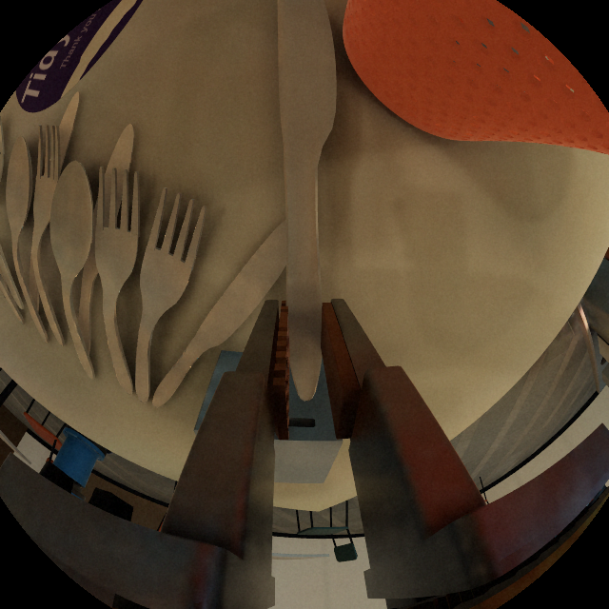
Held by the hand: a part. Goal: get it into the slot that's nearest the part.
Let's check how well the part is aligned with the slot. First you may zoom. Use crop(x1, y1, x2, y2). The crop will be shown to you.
crop(220, 310, 370, 460)
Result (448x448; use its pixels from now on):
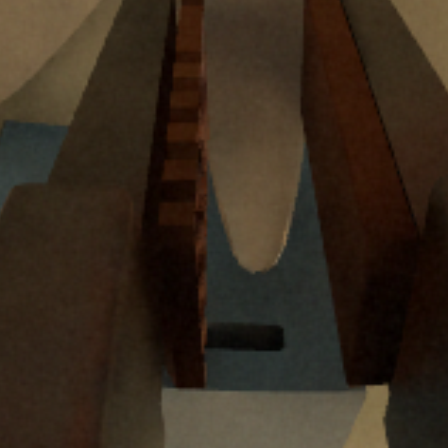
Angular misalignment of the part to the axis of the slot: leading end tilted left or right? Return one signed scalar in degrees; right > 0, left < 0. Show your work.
Leading end at (258, 266)
30 mm back along its center line: (252, 56)
If it were straight, that would be at (288, 72)
The difference has a component of 38.4 px left
At about 9.97 px/mm, that's 38.4 / 9.97 = 3.9 mm
Its tail end leans asin(3.9 / 30) = 7° that way, so its leading end points right
=> 7
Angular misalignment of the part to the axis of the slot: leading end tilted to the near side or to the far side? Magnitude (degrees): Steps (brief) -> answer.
If it were straight, the part would be seen about 40° from end-on
It's seen about 44° from end-on
Its tail end leans 44 - 40 = 4° to the far side, so its leading end points to the near side
=> near side, 4°
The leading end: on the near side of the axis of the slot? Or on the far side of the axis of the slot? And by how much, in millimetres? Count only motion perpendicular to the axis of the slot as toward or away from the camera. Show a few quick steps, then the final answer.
Leading end at (258, 266), slot at (237, 336)
Gap along the axis ≈ 11.4 mm
Pushed straight in, it lands at (249, 318)
Its miss has a component of 19.8 px to the far side
Scale that way ≈ 6.0 px/mm
Offset = 19.8 / 6.0 = 3.3 mm
=> far side, 3.3 mm
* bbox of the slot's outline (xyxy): [189, 321, 285, 351]
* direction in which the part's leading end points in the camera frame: [0.02, 0.92, 0.40]
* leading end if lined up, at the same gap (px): (244, 285)
